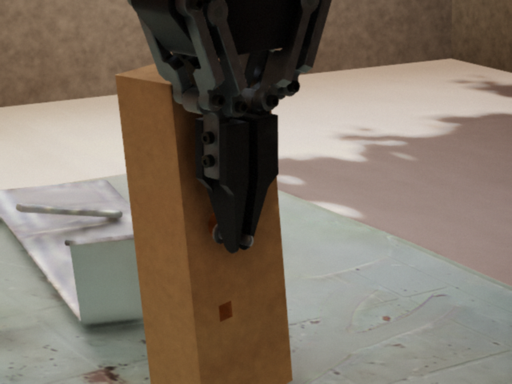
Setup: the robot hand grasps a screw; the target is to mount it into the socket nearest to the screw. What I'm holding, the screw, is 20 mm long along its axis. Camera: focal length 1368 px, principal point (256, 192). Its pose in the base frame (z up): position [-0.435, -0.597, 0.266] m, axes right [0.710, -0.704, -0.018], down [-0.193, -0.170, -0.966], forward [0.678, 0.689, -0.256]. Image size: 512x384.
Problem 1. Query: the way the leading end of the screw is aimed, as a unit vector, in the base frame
[0.00, 1.00, 0.00]
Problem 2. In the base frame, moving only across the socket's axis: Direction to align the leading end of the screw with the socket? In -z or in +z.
+z
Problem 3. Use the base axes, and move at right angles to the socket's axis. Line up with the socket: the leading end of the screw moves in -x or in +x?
+x
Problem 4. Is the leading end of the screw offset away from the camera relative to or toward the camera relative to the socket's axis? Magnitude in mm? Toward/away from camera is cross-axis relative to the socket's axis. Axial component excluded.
Toward, 4 mm
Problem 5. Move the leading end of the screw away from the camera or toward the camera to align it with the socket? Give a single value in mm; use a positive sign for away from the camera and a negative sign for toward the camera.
4
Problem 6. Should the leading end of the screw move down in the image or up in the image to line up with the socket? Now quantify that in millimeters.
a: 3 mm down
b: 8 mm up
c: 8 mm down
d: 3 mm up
d
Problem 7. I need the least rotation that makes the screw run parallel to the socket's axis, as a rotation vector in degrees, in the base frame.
[0, 0, 0]
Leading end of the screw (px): (217, 232)
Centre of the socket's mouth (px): (217, 224)
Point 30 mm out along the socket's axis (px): (264, 237)
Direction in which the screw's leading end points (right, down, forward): [-0.70, -0.17, 0.69]
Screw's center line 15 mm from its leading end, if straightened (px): (240, 238)
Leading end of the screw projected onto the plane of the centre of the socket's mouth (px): (209, 230)
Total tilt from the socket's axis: 0 deg
